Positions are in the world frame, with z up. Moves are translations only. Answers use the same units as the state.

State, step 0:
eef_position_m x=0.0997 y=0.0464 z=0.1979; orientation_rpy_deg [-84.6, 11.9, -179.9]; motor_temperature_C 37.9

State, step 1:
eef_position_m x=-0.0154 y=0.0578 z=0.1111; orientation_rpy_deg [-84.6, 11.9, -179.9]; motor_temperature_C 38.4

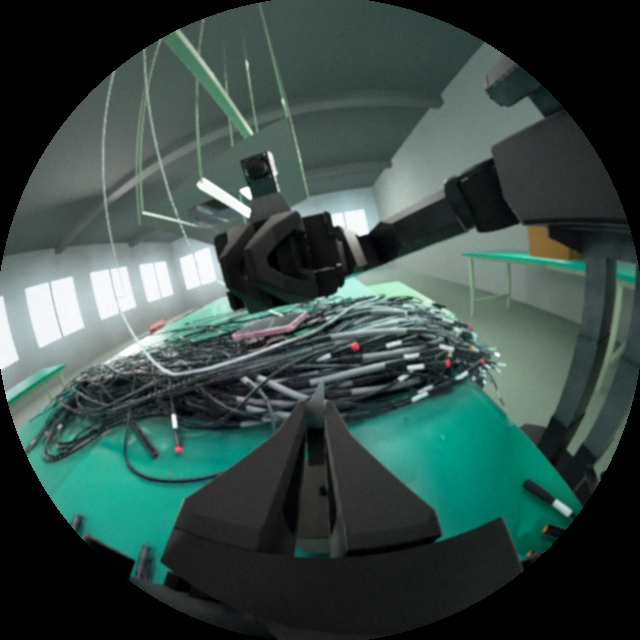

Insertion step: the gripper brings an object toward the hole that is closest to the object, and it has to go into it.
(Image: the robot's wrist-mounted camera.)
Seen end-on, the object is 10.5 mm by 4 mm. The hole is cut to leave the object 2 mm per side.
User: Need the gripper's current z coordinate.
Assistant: 0.1111

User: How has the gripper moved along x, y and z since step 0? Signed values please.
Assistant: x=-0.1151 y=0.0114 z=-0.0868
